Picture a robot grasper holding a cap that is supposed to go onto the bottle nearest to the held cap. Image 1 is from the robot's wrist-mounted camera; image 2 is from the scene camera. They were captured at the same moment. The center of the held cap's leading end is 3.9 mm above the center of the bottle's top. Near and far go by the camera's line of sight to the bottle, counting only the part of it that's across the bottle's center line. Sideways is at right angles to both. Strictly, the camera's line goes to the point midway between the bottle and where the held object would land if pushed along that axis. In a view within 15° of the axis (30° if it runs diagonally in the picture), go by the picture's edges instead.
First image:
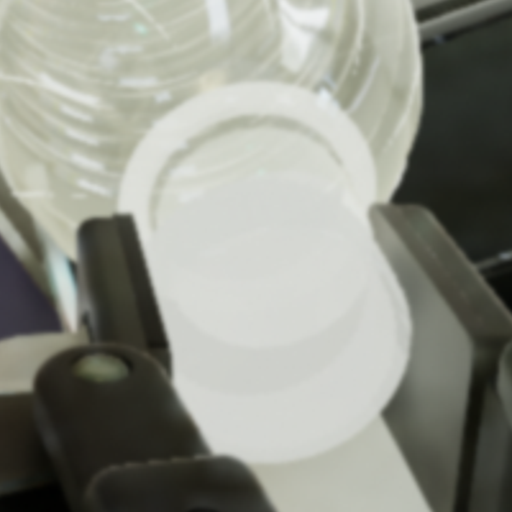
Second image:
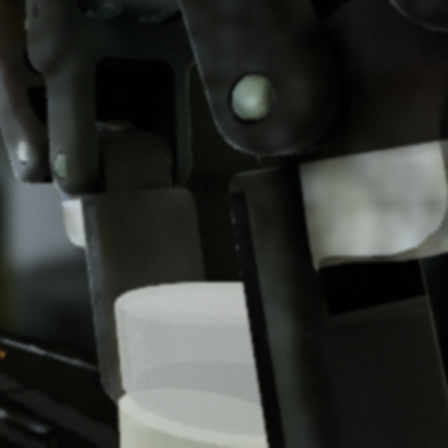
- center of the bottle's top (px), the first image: [272, 262]
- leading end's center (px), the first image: [255, 296]
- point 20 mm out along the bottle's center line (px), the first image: [312, 360]
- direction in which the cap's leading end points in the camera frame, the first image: [-0.02, -0.40, 0.92]
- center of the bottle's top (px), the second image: [202, 412]
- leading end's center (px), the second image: [225, 388]
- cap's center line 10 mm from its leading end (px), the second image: [215, 319]
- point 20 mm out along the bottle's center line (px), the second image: [192, 275]
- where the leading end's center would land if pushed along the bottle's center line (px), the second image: [227, 417]
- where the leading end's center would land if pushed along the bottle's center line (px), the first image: [248, 279]
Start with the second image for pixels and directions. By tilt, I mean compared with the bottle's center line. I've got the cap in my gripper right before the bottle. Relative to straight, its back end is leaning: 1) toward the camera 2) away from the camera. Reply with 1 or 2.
1
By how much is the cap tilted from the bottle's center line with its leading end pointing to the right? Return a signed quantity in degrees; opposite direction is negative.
4
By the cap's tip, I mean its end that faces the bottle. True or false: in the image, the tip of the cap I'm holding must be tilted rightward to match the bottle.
False
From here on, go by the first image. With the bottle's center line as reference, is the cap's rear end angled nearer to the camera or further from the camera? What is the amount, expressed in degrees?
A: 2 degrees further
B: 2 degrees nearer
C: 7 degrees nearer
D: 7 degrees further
C
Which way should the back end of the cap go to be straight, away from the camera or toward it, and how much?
Away from the camera, 7 degrees.
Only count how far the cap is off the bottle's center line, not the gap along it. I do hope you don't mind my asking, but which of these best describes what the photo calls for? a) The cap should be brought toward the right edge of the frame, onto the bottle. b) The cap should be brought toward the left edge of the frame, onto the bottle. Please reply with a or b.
a
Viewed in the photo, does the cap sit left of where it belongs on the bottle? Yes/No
Yes
